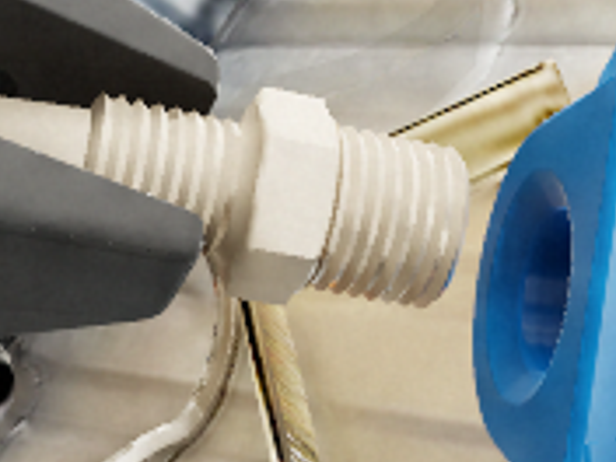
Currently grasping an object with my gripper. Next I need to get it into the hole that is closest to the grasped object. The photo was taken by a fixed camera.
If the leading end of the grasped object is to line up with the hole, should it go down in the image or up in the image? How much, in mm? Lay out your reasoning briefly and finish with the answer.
Leading end at (440, 229), hole at (526, 286)
Gap along the axis ≈ 7.2 mm
Pushed straight in, it lands at (525, 241)
Its miss has a component of 45.1 px up in the image
Scale that way ≈ 12.31 px/mm
Offset = 45.1 / 12.31 = 3.7 mm
Answer: down, 3.7 mm
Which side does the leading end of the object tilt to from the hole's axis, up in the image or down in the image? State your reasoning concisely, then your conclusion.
Leading end at (440, 229)
30 mm back along its center line: (71, 158)
If it were straight, that would be at (67, 175)
The difference has a component of 16.8 px up in the image
At about 13.12 px/mm, that's 16.8 / 13.12 = 1.3 mm
Its rear end leans asin(1.3 / 30) = 2° that way, so its leading end points down in the image
Answer: down
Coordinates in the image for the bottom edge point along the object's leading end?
(426, 310)
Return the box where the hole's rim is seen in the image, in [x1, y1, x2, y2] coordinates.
[490, 182, 566, 393]
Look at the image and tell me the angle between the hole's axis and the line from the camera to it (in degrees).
71 degrees
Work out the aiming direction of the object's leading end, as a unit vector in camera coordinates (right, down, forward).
[0.95, 0.17, 0.25]
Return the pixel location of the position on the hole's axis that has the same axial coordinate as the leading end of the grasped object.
(440, 275)
